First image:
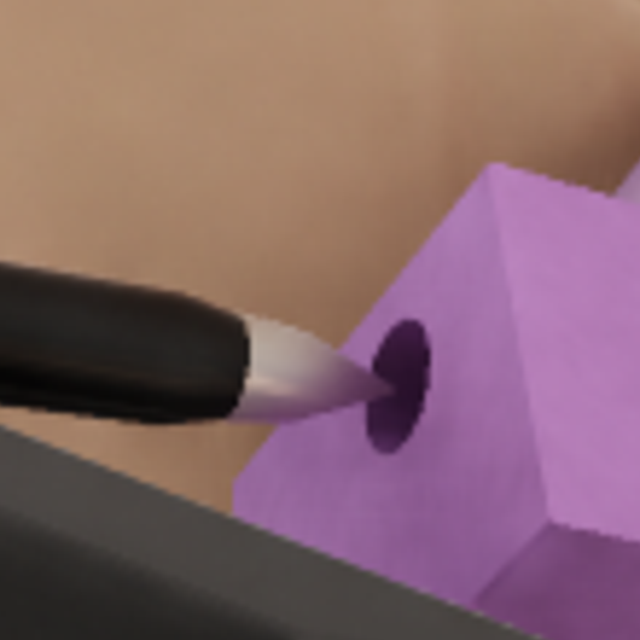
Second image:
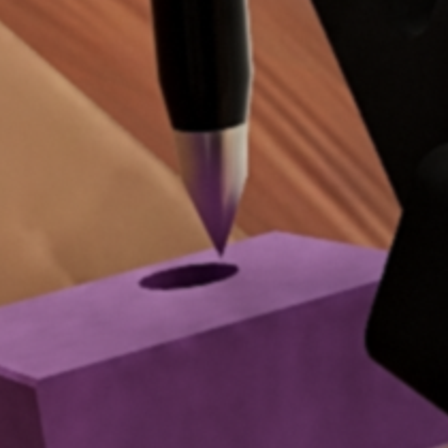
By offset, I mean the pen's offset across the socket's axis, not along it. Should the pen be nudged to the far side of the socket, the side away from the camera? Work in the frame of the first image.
Yes
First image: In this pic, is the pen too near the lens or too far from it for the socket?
Too near
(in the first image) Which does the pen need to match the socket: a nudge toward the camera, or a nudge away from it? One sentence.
It needs a nudge away from the camera.
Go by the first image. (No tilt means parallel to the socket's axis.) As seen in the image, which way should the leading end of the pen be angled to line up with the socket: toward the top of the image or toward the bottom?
bottom
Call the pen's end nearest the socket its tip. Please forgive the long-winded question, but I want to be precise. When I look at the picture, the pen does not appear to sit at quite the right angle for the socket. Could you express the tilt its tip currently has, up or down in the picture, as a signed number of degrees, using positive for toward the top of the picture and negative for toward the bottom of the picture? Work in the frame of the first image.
+4°
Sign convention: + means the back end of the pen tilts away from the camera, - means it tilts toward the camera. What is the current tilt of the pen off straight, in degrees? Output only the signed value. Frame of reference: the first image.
-4
